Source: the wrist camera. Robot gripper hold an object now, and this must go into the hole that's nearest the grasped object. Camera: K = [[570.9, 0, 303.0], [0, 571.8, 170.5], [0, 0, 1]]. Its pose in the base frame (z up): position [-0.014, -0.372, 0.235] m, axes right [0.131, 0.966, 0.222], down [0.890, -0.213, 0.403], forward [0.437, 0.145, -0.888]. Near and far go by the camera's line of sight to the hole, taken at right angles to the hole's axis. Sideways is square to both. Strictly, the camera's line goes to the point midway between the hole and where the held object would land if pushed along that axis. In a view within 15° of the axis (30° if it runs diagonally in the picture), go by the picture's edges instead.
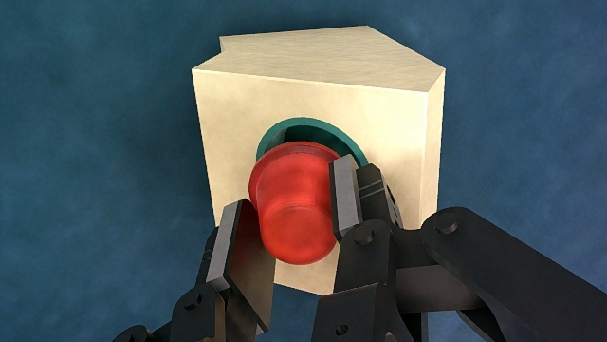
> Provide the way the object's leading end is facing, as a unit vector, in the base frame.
[-0.06, 0.25, -0.97]

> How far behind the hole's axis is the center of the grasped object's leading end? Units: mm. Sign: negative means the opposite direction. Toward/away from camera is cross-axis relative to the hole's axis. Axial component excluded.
-0.4

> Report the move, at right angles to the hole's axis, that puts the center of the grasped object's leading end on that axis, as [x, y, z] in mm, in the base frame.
[0.6, 0.1, 0.1]

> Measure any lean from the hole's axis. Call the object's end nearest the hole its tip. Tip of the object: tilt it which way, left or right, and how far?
19° to the right

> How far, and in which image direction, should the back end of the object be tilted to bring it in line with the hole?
19° to the left

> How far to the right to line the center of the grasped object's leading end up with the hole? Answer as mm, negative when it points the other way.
+0.5

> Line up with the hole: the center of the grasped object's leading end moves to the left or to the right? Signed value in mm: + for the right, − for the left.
+0.5

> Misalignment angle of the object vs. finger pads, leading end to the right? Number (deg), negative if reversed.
0

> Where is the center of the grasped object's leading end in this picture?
(301, 187)

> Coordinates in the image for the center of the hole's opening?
(312, 177)

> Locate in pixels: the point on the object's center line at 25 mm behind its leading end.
(299, 234)

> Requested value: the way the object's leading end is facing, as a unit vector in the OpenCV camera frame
[0.02, -0.50, 0.87]

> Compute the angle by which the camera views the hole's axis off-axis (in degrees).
38 deg

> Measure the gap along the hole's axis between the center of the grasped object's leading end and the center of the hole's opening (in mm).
8.2 mm

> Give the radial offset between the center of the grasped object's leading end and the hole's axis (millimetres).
0.6 mm
